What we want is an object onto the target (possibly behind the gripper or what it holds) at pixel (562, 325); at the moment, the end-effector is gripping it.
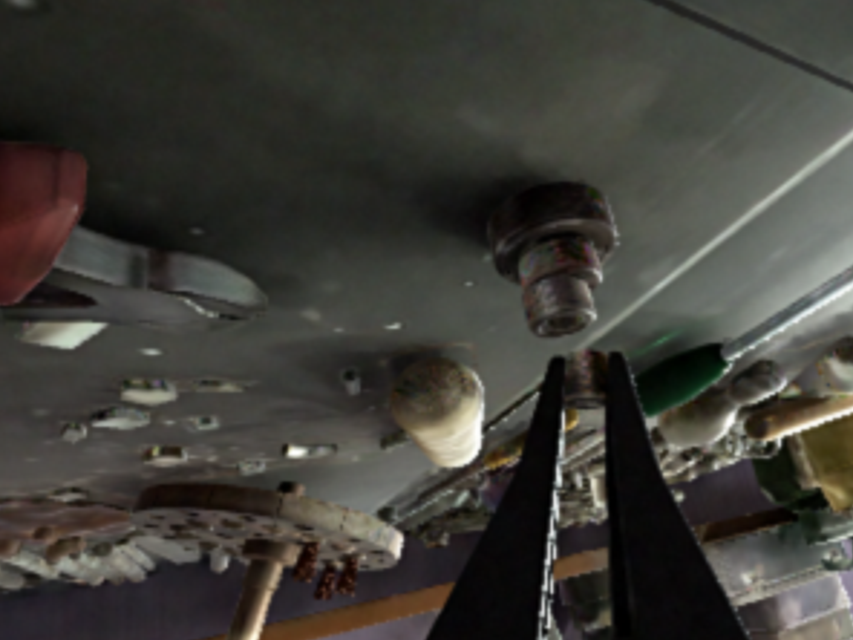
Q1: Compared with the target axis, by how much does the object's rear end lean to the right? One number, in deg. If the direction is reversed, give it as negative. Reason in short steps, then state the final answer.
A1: Leading end at (586, 356)
10 mm back along its center line: (586, 396)
If it were straight, that would be at (596, 394)
The difference has a component of 9.9 px to the left
At about 4.21 px/mm, that's 9.9 / 4.21 = 2.4 mm
Its rear end leans asin(2.4 / 10) = 14° that way, so its leading end points to the right
=> -14

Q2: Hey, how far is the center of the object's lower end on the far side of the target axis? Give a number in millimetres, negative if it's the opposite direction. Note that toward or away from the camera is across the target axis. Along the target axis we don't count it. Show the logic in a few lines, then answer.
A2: Leading end at (586, 356), target at (562, 325)
Gap along the axis ≈ 5.5 mm
Pushed straight on, it lands at (581, 335)
Its miss has a component of 14.2 px further from the camera
Scale that way ≈ 1.55 px/mm
Offset = 14.2 / 1.55 = 9.2 mm
=> 9.2
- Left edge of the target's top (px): (528, 333)
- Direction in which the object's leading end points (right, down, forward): [0.02, -0.95, 0.30]
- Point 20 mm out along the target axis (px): (581, 407)
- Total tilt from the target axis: 14°
